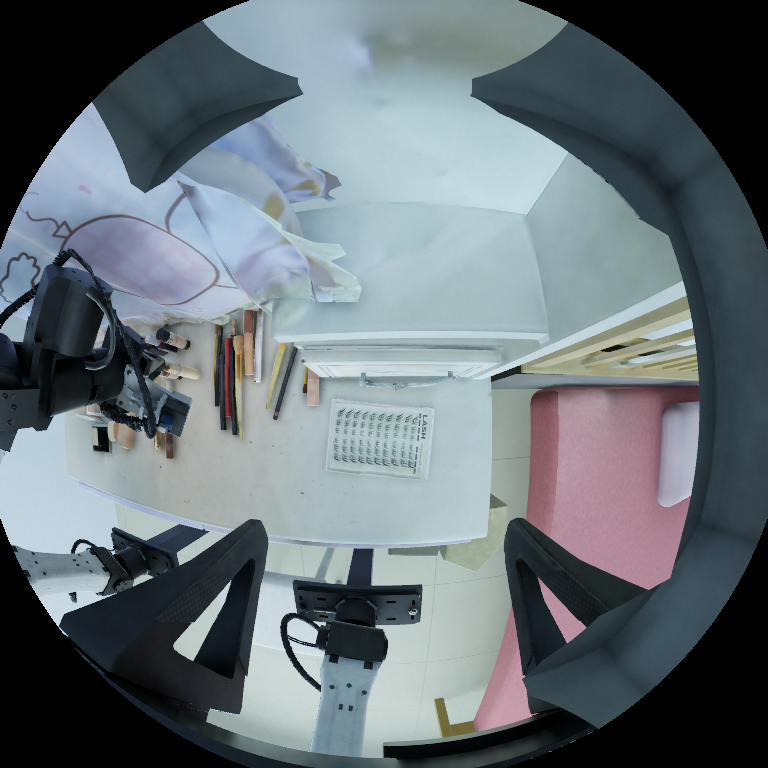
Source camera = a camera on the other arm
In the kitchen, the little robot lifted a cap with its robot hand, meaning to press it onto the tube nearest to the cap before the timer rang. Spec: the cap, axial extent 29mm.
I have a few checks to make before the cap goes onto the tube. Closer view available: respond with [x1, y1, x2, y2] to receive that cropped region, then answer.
[120, 330, 220, 430]
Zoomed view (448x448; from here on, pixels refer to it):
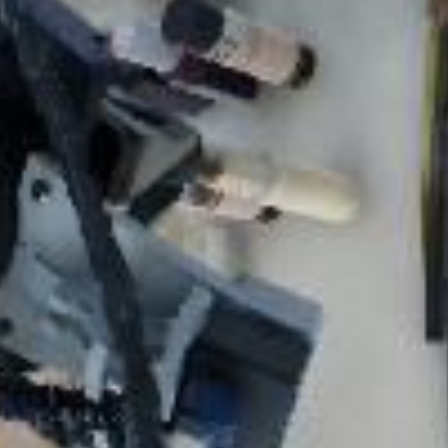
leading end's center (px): (190, 157)
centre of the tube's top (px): (210, 165)
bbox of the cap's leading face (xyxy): [176, 128, 205, 185]
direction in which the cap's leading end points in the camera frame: [0.19, 0.07, 0.98]
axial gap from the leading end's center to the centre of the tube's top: 4.6 mm
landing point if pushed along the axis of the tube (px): (199, 159)
